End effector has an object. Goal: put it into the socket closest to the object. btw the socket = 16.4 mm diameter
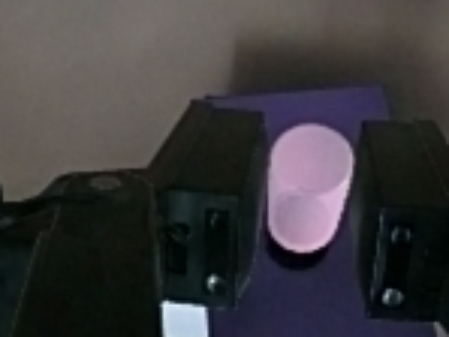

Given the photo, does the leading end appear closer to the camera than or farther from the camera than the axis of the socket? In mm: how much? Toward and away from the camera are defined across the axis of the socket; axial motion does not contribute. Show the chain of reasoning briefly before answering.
Leading end at (302, 219), socket at (297, 239)
Gap along the axis ≈ 20.9 mm
Pushed straight in, it lands at (297, 248)
Its miss has a component of 9.1 px closer to the camera
Scale that way ≈ 3.74 px/mm
Offset = 9.1 / 3.74 = 2.4 mm
So: Closer, 2.4 mm
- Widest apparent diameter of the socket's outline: 66 px
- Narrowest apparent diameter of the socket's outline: 61 px
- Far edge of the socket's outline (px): (301, 209)
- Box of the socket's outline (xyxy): [263, 209, 329, 270]
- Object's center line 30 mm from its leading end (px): (311, 164)
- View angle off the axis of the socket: 19°
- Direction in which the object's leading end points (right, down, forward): [-0.06, 0.58, 0.81]
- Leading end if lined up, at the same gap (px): (301, 209)
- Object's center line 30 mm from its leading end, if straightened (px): (311, 163)
